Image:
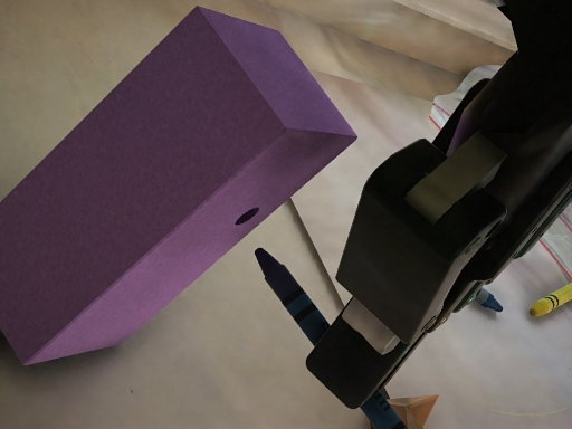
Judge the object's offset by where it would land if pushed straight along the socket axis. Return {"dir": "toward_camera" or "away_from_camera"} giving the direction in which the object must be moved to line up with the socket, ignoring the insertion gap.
{"dir": "toward_camera"}
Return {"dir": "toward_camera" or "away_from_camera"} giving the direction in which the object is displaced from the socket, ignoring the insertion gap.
{"dir": "away_from_camera"}
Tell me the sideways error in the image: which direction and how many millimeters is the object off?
Left, 3.3 mm
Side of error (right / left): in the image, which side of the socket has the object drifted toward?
Left
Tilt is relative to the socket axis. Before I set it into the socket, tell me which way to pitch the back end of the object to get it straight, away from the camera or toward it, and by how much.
Toward the camera by 5°
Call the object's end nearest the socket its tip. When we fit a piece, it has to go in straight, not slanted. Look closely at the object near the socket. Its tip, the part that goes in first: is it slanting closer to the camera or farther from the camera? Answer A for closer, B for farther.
A
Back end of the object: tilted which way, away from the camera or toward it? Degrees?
Away from the camera, 5°
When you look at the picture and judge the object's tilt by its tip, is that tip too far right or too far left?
The tip is too far left.
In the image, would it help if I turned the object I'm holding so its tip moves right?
Yes
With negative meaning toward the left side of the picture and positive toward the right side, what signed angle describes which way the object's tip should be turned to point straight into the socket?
+2°
